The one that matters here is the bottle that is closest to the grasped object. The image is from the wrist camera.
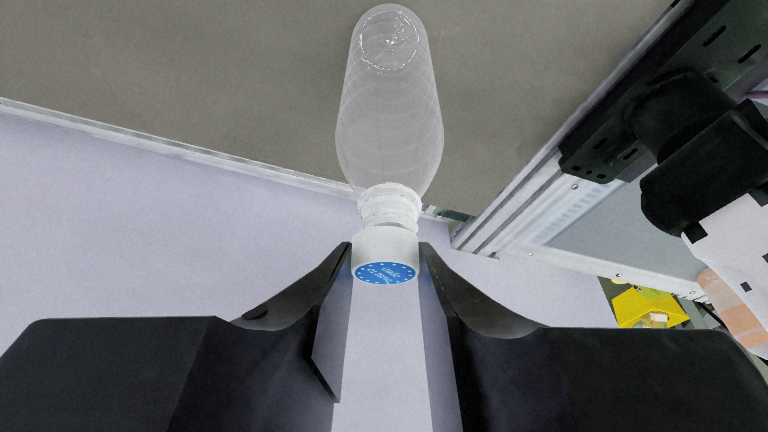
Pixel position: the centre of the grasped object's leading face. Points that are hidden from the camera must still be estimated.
[385, 242]
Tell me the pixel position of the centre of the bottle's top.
[389, 239]
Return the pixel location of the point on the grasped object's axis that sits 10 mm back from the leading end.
[385, 262]
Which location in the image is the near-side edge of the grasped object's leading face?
[385, 225]
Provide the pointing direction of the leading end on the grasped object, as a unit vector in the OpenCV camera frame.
[0.01, -0.85, 0.52]
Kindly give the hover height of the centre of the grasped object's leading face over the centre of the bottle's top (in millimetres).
3.6
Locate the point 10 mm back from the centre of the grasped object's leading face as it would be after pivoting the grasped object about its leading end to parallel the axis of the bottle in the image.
[384, 260]
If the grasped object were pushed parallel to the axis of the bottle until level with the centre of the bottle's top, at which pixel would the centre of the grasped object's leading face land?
[385, 235]
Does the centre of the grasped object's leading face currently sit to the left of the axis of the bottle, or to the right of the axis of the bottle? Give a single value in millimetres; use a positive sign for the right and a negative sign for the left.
-2.0
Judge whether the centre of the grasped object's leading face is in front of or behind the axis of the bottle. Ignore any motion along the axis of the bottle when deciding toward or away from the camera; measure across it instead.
In front
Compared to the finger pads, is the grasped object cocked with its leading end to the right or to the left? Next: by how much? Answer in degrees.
0.0°
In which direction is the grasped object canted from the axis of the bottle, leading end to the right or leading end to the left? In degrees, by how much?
0.5° left
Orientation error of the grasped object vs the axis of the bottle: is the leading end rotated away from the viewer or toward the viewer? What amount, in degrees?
8.1° toward
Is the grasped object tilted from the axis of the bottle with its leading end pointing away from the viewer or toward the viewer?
Toward
